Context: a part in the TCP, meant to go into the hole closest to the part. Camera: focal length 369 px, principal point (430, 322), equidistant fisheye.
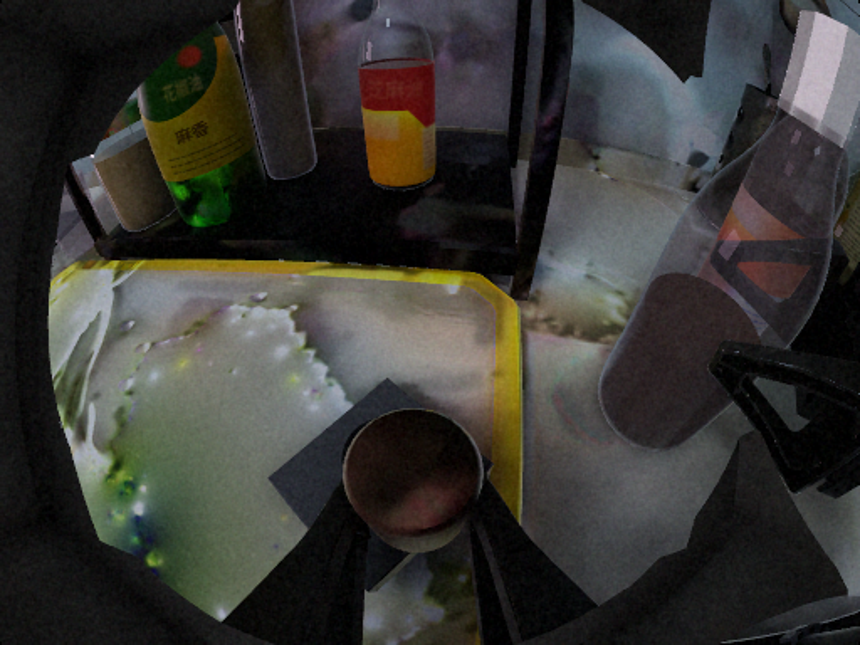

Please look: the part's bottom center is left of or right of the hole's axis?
right

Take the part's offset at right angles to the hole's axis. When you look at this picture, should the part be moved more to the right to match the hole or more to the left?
left

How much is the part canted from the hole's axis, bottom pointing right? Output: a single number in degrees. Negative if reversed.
-1

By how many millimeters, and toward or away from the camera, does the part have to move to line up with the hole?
21.9 mm away from the camera.

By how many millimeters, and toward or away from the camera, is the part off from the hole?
21.9 mm toward the camera.

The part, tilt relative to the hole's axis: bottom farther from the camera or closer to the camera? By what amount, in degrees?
0°
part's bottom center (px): (417, 503)
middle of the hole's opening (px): (387, 457)
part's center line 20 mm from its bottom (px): (414, 487)
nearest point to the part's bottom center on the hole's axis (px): (384, 450)
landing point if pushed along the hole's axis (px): (418, 507)
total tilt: 1°
